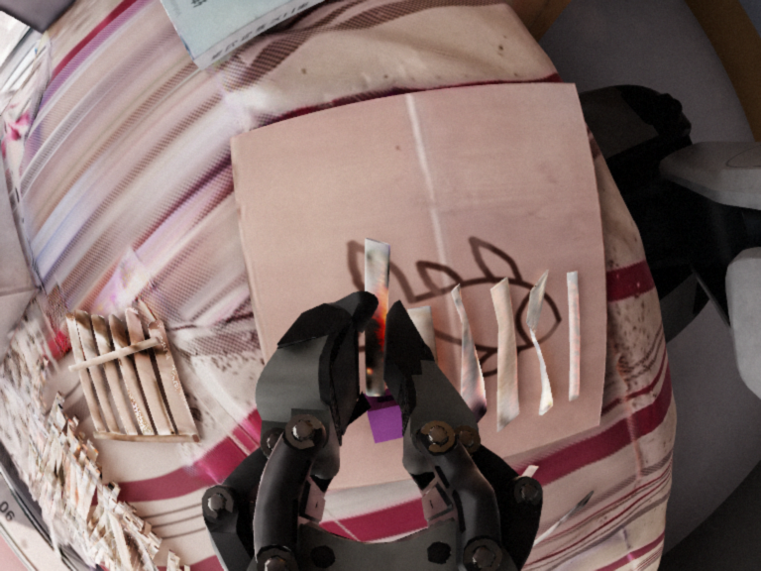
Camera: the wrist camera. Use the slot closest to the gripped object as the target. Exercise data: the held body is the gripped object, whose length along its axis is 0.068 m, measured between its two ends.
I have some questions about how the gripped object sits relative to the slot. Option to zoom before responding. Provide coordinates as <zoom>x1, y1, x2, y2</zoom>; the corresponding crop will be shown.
<zoom>320, 310, 420, 410</zoom>
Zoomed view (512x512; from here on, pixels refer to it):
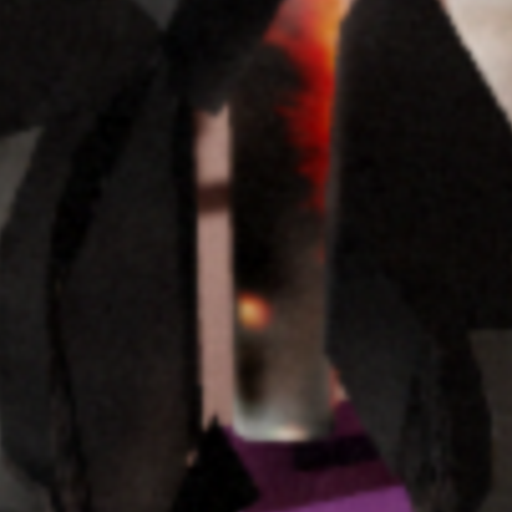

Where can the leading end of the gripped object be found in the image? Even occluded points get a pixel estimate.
(285, 433)

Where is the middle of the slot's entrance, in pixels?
(338, 451)

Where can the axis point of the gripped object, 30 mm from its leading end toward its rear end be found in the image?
(292, 130)

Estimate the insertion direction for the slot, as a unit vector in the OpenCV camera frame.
[0.14, 0.88, 0.46]

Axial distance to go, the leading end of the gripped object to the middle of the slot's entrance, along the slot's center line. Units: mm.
2 mm

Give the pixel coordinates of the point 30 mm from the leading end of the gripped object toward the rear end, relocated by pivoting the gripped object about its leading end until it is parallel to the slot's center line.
(226, 155)

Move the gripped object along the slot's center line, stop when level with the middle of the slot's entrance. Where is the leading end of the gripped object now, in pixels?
(288, 448)

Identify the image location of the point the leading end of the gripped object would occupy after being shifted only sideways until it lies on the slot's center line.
(336, 437)

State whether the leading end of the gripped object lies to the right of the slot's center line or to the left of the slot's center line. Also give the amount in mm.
Left, 4 mm

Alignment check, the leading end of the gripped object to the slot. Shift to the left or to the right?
Right

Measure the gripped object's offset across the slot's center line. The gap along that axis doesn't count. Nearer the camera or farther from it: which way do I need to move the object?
Nearer the camera.

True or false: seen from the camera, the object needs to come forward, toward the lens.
True

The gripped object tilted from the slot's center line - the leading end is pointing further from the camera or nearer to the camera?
Nearer

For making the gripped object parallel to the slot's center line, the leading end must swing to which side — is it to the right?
Yes

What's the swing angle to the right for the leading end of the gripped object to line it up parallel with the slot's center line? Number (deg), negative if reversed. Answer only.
+10
